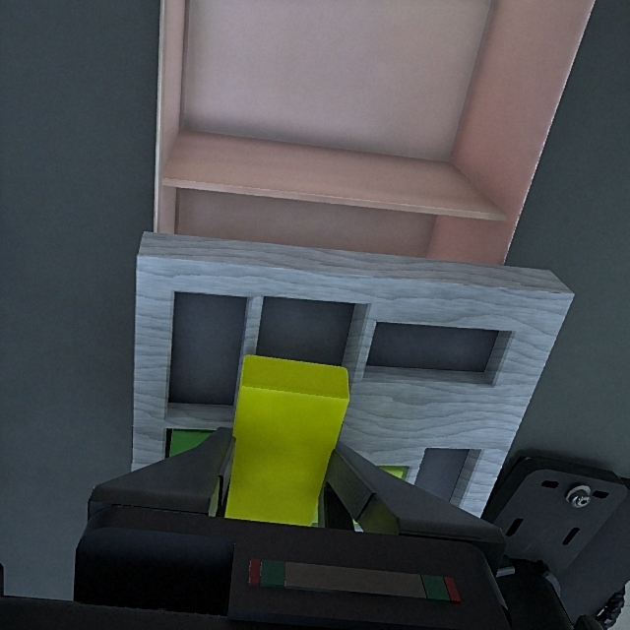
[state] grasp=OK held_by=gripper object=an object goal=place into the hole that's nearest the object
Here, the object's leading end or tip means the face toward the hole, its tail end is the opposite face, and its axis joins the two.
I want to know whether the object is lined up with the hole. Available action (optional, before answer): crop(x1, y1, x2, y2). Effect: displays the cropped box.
crop(100, 250, 440, 590)
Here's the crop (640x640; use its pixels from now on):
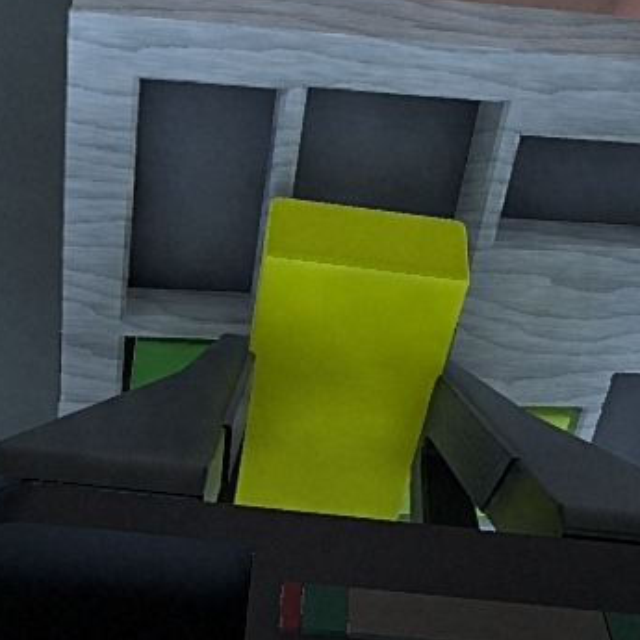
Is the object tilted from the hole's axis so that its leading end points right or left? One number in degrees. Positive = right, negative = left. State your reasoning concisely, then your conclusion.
Leading end at (341, 340)
10 mm back along its center line: (338, 389)
If it were straight, that would be at (347, 384)
The difference has a component of 9.6 px left
At about 6.57 px/mm, that's 9.6 / 6.57 = 1.5 mm
Its tail end leans asin(1.5 / 10) = 9° that way, so its leading end points right
Answer: 9
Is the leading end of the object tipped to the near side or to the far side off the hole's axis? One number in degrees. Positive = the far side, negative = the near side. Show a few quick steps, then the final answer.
If it were straight, the object would be seen about 42° from end-on
It's seen about 48° from end-on
Its tail end leans 48 - 42 = 6° to the far side, so its leading end points to the near side
Answer: -6
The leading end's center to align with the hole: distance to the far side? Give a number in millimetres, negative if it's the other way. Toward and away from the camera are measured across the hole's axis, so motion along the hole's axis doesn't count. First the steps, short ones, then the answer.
Leading end at (341, 340), hole at (378, 254)
Gap along the axis ≈ 13.7 mm
Pushed straight in, it lands at (333, 286)
Its miss has a component of 23.9 px to the far side
Scale that way ≈ 4.67 px/mm
Offset = 23.9 / 4.67 = 5.1 mm
Answer: -5.1
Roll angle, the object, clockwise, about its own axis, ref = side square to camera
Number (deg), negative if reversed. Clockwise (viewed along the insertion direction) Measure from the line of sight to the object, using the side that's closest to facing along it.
6
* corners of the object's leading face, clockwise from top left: (271, 192), (467, 217), (397, 460), (234, 443)
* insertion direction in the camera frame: [-0.14, -0.51, 0.85]
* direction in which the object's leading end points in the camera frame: [0.00, -0.61, 0.79]
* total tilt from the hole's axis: 10 degrees
